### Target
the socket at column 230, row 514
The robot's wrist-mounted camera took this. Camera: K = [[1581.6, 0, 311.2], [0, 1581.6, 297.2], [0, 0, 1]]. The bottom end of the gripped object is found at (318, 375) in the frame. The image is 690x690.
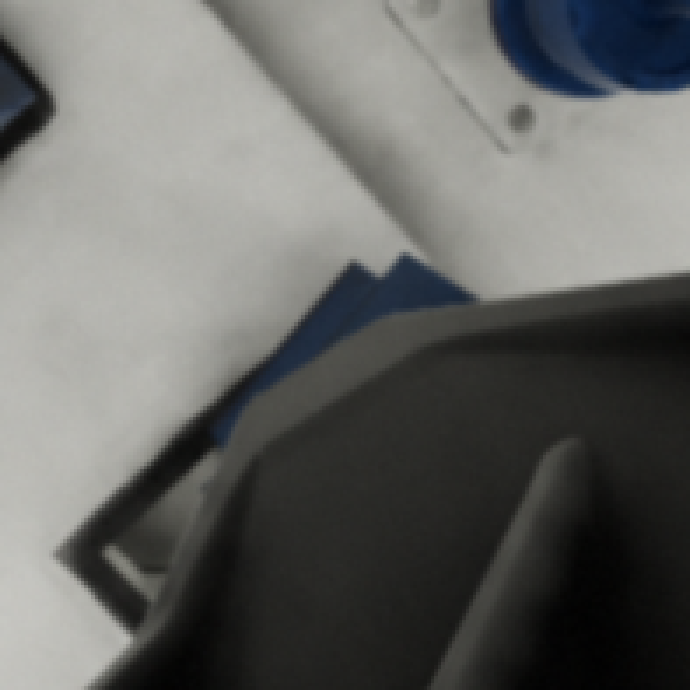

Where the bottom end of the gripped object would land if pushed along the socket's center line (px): (310, 369)
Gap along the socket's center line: 3 mm
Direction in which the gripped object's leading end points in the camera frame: [-0.27, -0.23, 0.93]
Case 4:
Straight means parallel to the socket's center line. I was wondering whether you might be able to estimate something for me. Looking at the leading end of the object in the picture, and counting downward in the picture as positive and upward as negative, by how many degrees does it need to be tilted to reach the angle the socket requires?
+6°
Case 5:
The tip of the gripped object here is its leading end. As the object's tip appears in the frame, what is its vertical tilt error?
Tip tilted up
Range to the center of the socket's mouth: 12.2 cm
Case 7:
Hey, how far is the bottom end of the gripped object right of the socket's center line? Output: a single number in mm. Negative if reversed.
+6
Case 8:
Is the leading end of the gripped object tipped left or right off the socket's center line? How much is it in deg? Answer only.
Left, 4°
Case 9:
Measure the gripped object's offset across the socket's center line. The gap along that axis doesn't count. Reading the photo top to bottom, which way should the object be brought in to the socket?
Toward the bottom
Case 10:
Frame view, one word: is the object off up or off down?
up
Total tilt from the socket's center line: 7°
